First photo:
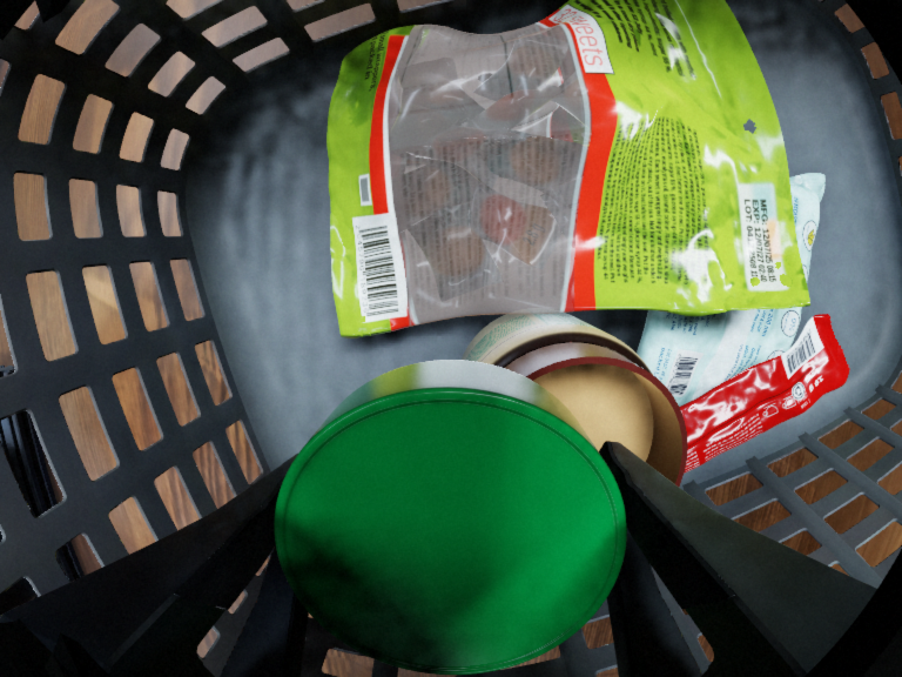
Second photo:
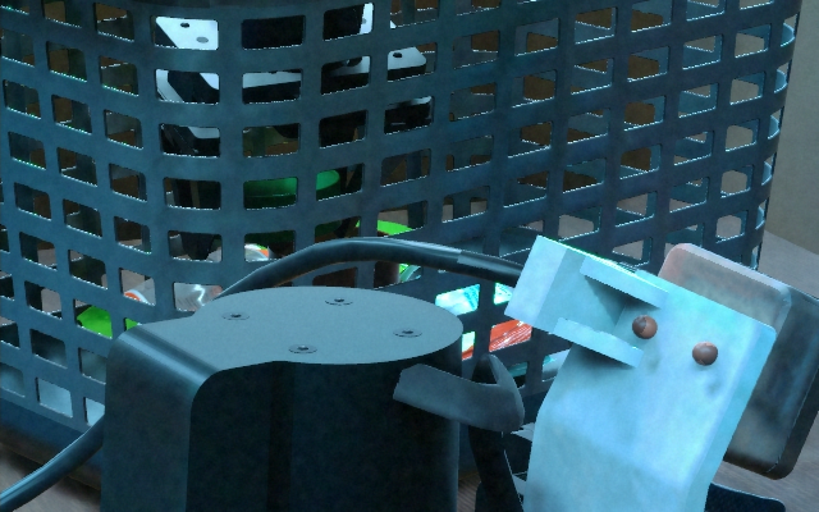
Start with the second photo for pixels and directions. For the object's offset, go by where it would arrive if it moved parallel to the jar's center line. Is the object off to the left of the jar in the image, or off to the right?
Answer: It's off to the left.

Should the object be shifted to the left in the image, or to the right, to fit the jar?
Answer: It should be shifted to the right.

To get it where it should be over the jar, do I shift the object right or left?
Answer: right

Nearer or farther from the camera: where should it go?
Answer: farther
